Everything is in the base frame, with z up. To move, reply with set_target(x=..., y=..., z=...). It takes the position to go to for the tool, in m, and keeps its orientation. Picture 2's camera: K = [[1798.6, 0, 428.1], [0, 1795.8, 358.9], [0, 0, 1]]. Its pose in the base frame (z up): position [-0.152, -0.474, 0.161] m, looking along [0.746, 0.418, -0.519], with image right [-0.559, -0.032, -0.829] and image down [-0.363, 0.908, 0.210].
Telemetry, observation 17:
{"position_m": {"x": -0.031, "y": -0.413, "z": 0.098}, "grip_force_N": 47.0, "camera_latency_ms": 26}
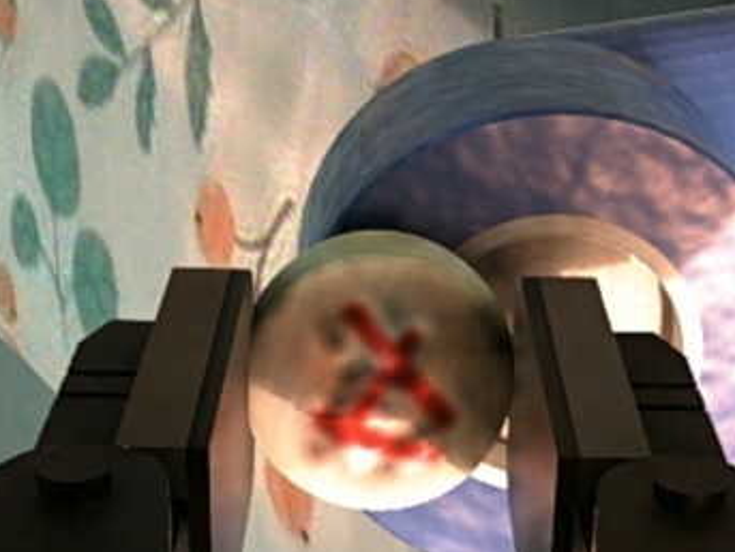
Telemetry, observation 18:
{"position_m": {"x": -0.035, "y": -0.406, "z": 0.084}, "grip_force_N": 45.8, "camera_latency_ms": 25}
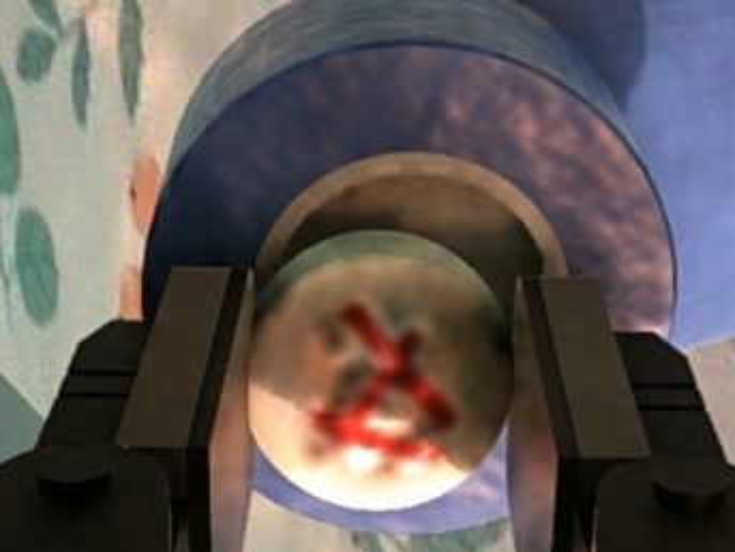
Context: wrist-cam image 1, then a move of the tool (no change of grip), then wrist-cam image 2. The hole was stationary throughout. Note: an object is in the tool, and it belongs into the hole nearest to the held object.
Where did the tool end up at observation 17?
{"x": -0.031, "y": -0.413, "z": 0.098}
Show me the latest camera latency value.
25 ms
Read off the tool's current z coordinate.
0.084
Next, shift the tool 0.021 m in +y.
set_target(x=-0.035, y=-0.385, z=0.084)
